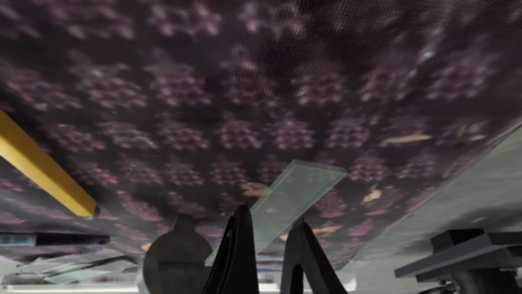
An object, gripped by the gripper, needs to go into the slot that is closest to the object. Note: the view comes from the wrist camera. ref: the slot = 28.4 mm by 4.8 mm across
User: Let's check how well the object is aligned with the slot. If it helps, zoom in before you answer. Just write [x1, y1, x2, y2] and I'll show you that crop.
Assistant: [110, 84, 320, 294]
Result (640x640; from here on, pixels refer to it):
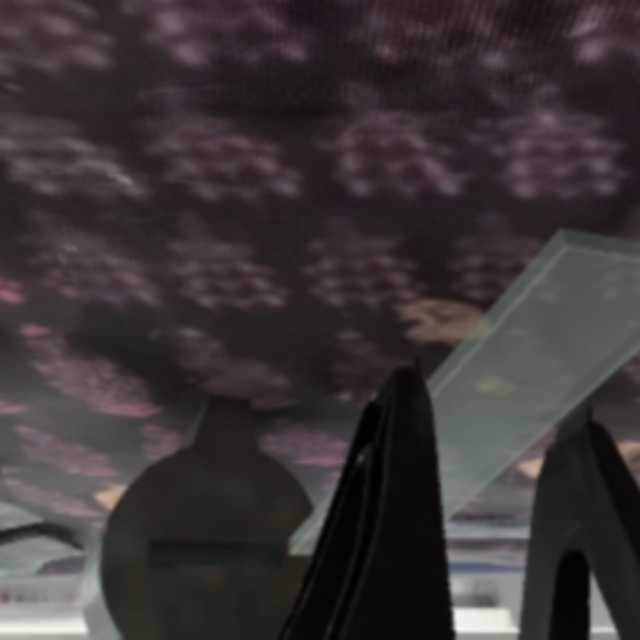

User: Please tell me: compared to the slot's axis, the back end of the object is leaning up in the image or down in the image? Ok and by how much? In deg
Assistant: 11° up

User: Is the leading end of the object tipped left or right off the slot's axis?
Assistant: Left

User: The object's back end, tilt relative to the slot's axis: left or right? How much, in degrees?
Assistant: 2° right

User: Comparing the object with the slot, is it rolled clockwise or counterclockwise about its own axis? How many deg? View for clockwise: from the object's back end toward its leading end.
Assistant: 3° counterclockwise

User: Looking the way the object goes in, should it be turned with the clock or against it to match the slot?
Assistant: With it

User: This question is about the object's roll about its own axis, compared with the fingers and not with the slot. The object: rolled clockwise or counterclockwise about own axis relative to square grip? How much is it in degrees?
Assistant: 11° counterclockwise

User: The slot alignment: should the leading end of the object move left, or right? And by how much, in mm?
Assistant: 24 mm left

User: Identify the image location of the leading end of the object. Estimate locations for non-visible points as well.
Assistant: x=351, y=546

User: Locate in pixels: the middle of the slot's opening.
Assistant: x=217, y=553

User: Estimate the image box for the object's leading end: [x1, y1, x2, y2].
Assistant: [288, 538, 410, 555]

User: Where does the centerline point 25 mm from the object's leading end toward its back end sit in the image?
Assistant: x=401, y=496

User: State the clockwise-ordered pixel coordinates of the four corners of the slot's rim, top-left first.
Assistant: x=149, y=539, x=283, y=543, x=282, y=566, x=146, y=564

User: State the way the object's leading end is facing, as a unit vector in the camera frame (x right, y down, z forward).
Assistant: [-0.45, 0.63, 0.63]

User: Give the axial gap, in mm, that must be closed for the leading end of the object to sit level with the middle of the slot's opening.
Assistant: Can't tell exactly when looking along the axis: about 6 to 28 mm. A side view would help.

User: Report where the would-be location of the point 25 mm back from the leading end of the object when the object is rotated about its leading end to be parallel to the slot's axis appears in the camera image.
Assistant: x=397, y=521

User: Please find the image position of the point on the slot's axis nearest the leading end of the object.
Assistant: x=237, y=536

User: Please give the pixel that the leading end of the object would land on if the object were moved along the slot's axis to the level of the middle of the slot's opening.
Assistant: x=323, y=561
